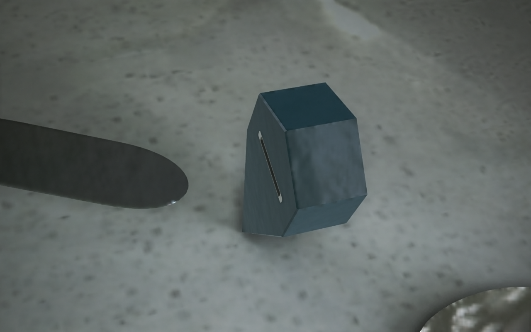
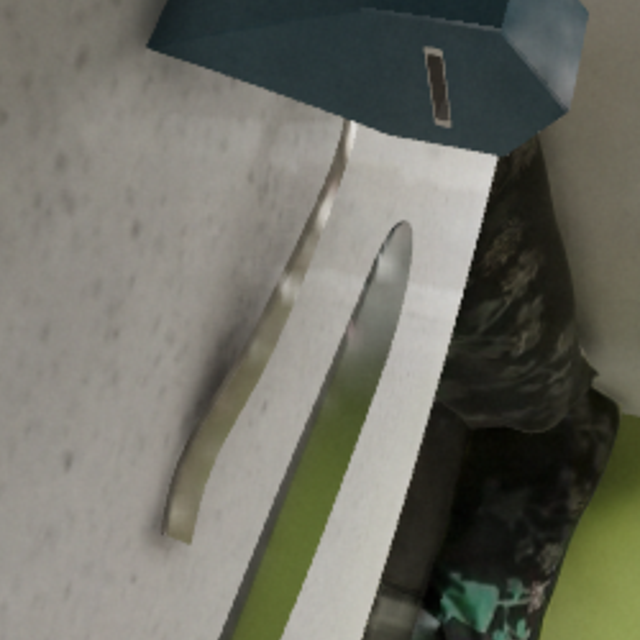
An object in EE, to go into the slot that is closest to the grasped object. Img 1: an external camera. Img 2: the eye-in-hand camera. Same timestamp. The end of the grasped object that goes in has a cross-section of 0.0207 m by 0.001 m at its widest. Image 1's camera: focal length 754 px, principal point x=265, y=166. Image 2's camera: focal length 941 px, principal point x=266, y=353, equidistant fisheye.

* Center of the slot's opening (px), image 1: x=269, y=166
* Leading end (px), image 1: x=188, y=187
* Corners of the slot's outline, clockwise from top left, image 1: x=261, y=135, x=280, y=194, x=278, y=197, x=259, y=139
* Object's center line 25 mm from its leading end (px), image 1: x=111, y=172
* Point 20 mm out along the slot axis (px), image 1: x=213, y=177
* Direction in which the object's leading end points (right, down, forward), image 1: [0.97, 0.20, 0.14]
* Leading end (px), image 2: x=410, y=234
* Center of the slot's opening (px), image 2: x=438, y=89
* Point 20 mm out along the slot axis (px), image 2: x=412, y=179
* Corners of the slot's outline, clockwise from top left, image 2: x=426, y=53, x=441, y=56, x=449, y=122, x=435, y=119
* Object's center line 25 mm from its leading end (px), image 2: x=372, y=334
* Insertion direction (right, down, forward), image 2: [0.31, -0.92, 0.23]
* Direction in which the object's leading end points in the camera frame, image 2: [0.34, -0.73, 0.59]
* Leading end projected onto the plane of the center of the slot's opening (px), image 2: x=449, y=99
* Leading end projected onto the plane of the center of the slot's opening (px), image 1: x=273, y=171

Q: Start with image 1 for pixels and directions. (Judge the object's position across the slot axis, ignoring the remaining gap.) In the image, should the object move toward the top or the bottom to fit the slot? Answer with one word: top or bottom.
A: top

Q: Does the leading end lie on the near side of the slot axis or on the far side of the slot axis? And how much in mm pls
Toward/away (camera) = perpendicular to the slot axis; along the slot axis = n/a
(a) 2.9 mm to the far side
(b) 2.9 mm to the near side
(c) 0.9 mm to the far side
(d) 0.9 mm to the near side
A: b

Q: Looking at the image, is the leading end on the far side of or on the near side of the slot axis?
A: Near side

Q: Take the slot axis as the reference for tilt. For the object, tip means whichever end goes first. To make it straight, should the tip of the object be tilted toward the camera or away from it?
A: The tip should be tilted 7.7° away from the camera.

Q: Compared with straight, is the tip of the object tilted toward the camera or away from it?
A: The tip is tilted 7.7° toward the camera.

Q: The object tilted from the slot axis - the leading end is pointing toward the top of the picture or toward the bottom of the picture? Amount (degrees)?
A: Down, 22.6°

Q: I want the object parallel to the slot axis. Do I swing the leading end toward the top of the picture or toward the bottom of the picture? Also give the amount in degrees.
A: Up, 22.6°
